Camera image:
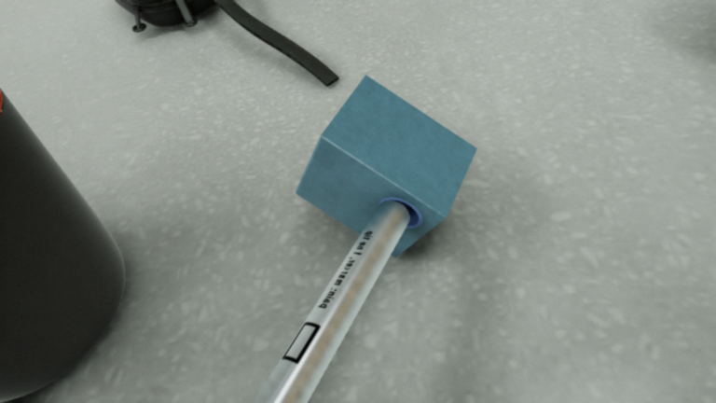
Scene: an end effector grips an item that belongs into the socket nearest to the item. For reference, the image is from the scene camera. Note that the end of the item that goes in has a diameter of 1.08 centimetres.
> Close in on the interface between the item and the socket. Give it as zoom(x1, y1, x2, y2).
zoom(260, 130, 470, 340)
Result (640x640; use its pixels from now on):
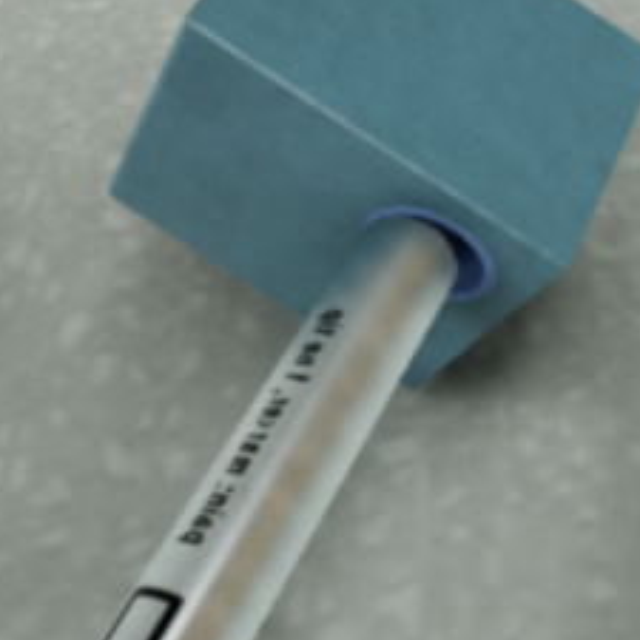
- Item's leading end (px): [413, 248]
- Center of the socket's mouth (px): [428, 254]
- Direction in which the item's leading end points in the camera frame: [0.45, -0.65, 0.62]
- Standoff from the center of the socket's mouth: 1.9 mm
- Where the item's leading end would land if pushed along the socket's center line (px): [420, 235]
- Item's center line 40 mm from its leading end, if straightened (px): [237, 579]

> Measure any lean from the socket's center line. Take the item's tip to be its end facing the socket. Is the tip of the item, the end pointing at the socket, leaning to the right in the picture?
Yes

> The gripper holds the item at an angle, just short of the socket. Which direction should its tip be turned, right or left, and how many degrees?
Left, 2 degrees

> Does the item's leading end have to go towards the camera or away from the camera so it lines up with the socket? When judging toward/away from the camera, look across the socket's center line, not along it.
Away

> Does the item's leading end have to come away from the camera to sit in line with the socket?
Yes

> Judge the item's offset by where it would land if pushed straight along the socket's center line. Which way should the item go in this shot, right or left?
It should go right.

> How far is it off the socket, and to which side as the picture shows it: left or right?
1.7 mm to the left

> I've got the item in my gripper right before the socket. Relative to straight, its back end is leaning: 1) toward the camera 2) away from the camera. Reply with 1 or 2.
1
